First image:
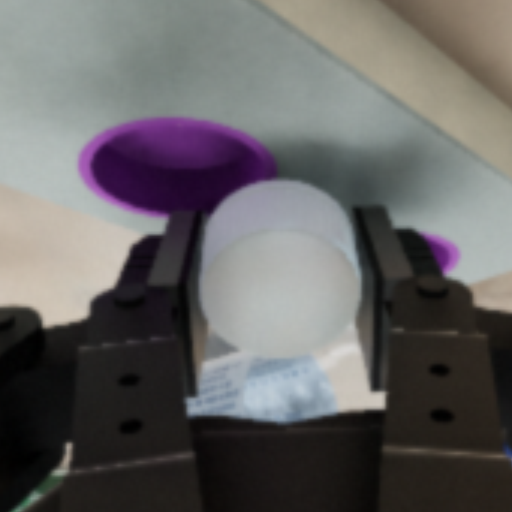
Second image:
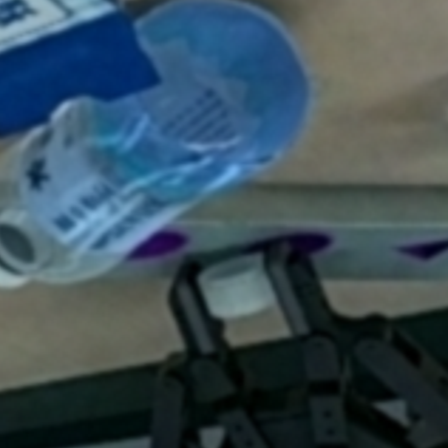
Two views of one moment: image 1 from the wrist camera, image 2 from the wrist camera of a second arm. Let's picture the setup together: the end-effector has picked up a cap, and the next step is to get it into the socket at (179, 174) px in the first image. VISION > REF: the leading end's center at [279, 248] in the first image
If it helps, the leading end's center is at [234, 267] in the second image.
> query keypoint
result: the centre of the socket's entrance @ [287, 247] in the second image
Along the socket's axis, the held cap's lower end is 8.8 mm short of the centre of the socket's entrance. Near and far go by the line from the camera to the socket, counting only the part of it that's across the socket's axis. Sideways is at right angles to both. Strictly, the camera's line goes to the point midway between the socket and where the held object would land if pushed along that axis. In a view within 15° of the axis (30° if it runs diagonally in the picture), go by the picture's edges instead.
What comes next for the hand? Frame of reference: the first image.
Swing the cap's back end 2° right and 34° farther from the camera, pivoting on its leading end. Move the cap 19.1 mm left and 14.0 mm closer to the camera. Then push it straight in.
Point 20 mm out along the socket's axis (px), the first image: [178, 272]
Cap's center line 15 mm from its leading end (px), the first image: [280, 288]
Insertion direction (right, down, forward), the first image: [-0.04, -0.93, 0.36]
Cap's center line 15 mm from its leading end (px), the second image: [245, 298]
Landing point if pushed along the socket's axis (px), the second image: [231, 248]
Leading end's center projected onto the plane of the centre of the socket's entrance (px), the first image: [277, 209]
